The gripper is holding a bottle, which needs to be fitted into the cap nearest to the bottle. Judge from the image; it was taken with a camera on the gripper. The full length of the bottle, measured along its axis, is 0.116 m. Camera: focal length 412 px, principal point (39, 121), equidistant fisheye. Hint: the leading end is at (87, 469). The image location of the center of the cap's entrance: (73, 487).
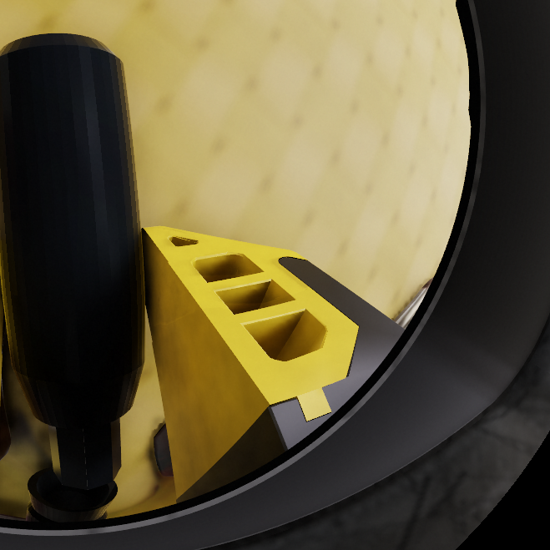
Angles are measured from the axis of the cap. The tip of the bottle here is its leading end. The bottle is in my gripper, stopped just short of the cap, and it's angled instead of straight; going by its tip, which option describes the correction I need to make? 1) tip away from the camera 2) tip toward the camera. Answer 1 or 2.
2
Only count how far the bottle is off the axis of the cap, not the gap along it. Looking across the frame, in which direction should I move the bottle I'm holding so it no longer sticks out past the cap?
To the left.
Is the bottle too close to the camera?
Yes.
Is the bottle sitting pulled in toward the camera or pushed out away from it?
Pulled in toward the camera, 1.7 mm.
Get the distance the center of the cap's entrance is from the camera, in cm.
13.6 cm
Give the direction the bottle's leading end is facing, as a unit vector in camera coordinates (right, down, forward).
[0.08, 0.98, -0.16]
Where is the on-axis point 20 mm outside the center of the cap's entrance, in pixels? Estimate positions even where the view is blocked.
(83, 437)
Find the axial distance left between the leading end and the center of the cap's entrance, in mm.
9.3 mm
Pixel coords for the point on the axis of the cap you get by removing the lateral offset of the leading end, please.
(77, 465)
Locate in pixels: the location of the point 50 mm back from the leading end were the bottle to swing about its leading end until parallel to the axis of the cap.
(115, 313)
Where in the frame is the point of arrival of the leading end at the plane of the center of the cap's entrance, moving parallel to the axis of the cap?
(82, 492)
